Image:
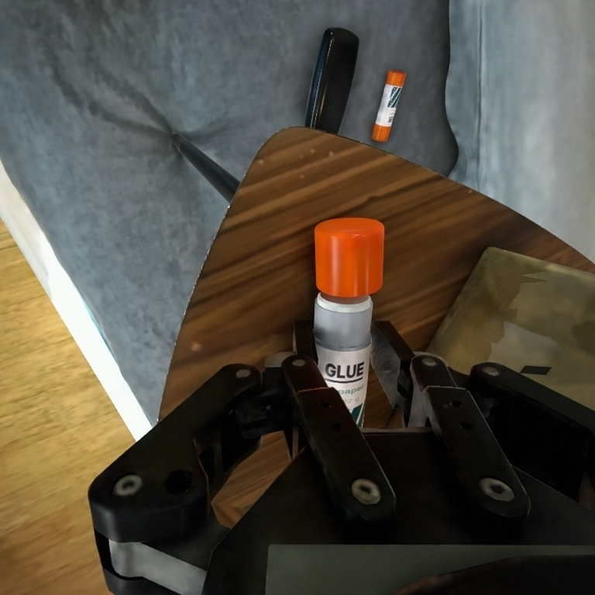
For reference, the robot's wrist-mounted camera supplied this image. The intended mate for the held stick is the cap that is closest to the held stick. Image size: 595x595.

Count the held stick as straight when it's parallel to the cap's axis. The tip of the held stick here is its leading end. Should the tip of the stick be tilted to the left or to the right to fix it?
The tip should be tilted to the left.
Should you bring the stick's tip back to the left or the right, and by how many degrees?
The left, 4°
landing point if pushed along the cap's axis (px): (344, 284)
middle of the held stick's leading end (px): (344, 294)
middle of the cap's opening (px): (349, 284)
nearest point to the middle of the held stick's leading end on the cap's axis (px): (349, 294)
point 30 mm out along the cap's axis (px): (349, 345)
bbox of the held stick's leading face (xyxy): [317, 285, 371, 305]
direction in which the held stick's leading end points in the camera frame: [0.02, -0.93, -0.38]
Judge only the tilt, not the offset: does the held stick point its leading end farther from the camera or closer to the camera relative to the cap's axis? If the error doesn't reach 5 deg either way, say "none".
none
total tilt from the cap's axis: 5 deg
